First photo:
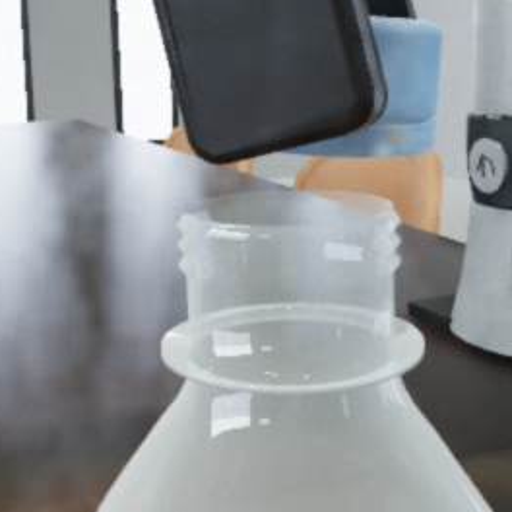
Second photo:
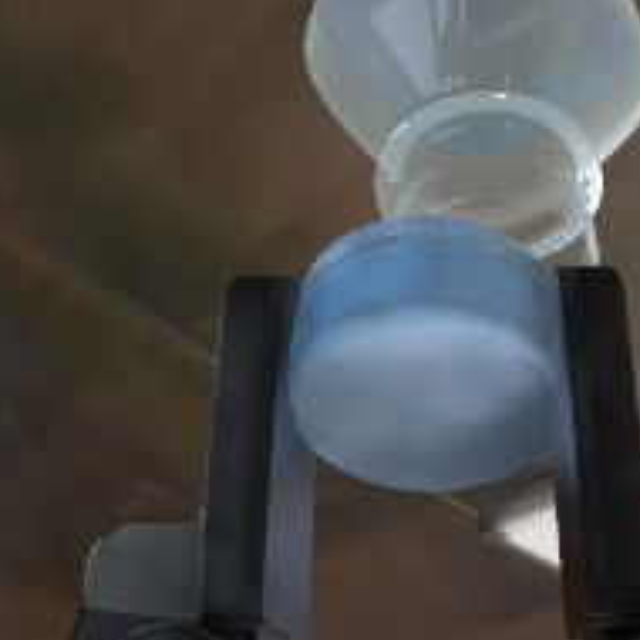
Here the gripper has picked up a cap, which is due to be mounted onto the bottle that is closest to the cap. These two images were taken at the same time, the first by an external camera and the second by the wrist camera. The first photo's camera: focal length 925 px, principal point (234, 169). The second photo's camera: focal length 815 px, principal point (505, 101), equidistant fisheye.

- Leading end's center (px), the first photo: (310, 139)
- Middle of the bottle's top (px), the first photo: (287, 211)
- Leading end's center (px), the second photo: (429, 316)
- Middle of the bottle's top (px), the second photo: (493, 271)
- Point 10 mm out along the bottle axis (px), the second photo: (496, 332)
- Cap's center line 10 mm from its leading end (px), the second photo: (427, 378)
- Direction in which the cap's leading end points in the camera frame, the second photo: [-0.05, -0.48, 0.88]
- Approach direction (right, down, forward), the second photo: [-0.05, -0.57, 0.82]
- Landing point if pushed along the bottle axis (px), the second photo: (430, 268)
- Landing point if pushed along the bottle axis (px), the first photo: (311, 200)
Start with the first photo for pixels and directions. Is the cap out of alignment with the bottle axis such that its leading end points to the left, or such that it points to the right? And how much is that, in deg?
Left, 6 deg
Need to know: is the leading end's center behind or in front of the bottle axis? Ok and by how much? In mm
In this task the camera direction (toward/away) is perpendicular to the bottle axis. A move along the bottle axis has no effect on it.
Behind, 7 mm
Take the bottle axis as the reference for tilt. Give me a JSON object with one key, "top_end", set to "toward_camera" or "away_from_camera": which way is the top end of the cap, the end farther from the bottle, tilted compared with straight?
{"top_end": "toward_camera"}
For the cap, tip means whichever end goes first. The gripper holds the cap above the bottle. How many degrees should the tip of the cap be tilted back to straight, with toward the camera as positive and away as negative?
+2°
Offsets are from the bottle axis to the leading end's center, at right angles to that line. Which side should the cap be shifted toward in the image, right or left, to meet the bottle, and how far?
Left, 3 mm
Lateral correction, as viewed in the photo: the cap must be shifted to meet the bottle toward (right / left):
Left
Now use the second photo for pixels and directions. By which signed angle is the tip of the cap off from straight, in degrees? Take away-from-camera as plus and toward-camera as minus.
+6°
